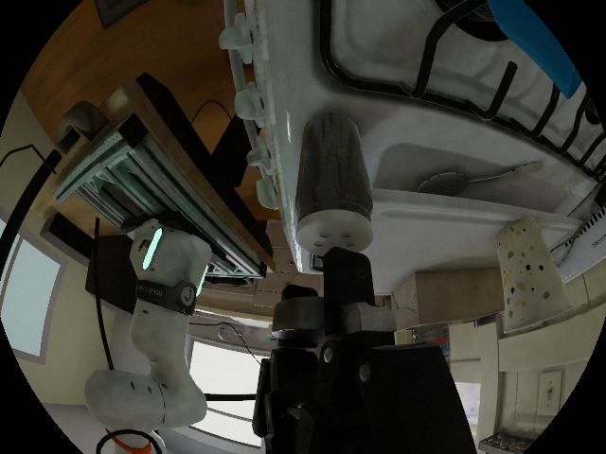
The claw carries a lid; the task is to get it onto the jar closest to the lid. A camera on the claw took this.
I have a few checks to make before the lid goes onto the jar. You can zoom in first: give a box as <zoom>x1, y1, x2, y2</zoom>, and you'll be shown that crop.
<zoom>220, 210, 400, 390</zoom>
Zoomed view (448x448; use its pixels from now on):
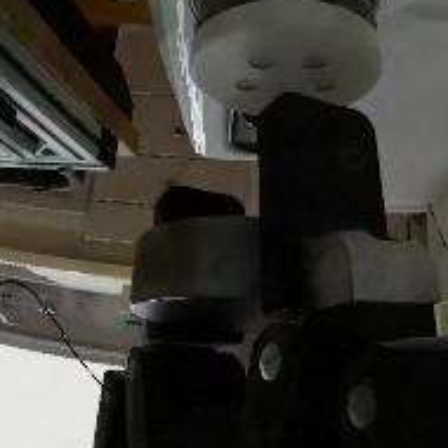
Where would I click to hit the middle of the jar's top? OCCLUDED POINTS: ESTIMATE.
(286,79)
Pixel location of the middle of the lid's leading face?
(246,251)
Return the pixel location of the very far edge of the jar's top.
(283,119)
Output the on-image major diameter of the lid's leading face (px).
221
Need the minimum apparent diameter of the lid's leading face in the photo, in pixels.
62
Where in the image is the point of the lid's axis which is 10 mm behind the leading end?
(244,299)
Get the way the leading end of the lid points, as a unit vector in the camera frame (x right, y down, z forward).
[0.06, -0.78, 0.62]
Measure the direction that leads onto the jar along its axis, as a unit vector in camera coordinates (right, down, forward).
[0.07, -0.85, 0.53]
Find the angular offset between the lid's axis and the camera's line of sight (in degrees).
74
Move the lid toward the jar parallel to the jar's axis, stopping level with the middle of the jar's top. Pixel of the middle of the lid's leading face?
(252,106)
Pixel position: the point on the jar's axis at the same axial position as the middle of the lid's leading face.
(284,240)
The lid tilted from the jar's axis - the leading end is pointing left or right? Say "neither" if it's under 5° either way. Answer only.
neither
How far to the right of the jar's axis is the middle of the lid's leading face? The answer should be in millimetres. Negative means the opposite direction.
-7.0
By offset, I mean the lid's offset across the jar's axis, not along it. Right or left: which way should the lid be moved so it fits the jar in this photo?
right
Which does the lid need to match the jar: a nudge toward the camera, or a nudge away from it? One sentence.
It needs a nudge toward the camera.
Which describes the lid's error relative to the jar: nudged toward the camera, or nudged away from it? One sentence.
It's nudged away from the camera.
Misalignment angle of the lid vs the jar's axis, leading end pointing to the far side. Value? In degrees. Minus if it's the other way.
6
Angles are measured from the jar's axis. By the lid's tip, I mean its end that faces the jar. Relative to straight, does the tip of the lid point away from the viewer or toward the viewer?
away
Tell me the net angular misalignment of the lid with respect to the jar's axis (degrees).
6
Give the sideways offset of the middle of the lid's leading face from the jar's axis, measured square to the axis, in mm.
14.4
